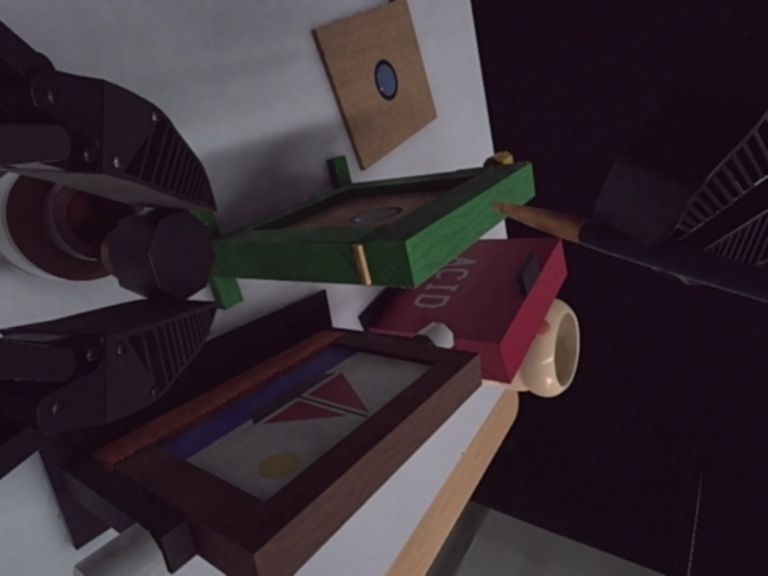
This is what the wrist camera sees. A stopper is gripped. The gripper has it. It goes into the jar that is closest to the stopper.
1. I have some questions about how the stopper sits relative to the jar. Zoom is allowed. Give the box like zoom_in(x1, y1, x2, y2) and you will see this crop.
zoom_in(0, 150, 260, 410)
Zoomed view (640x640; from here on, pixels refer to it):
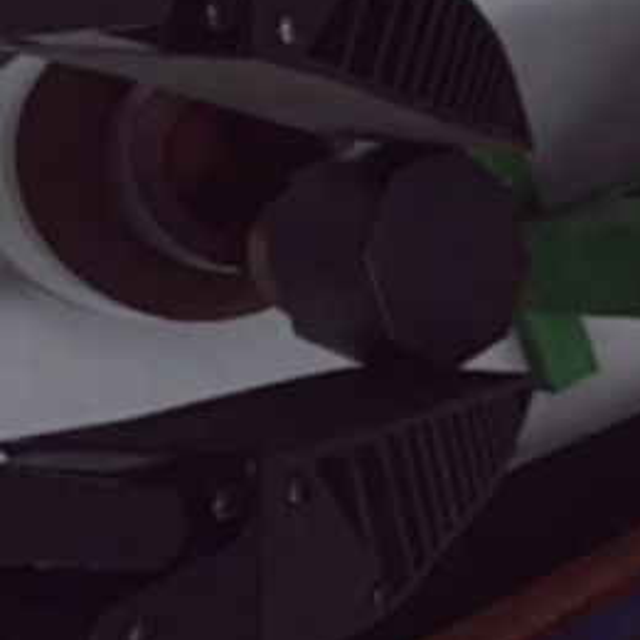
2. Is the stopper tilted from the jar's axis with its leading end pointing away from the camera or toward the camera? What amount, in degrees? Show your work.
If it were straight, the stopper would be seen about 24° from end-on
It's seen about 41° from end-on
Its tail end leans 41 - 24 = 17° away from the camera, so its leading end points toward the camera
Final answer: Toward, 17 degrees
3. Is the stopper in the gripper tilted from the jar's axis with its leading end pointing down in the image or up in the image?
Up
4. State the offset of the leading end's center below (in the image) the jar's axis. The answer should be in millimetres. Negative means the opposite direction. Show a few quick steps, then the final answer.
Leading end at (304, 254), jar at (253, 164)
Gap along the axis ≈ 17.1 mm
Pushed straight in, it lands at (254, 254)
Its miss has a component of 90.2 px down in the image
Scale that way ≈ 6.34 px/mm
Offset = 90.2 / 6.34 = 14.2 mm
Final answer: +14.2
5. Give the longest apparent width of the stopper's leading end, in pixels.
133 px
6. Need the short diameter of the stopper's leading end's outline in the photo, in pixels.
113 px
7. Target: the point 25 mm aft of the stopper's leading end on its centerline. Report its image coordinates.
(434, 258)
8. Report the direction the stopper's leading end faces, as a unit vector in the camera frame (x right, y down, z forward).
[-0.94, -0.05, 0.35]
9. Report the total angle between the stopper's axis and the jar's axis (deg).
17 degrees
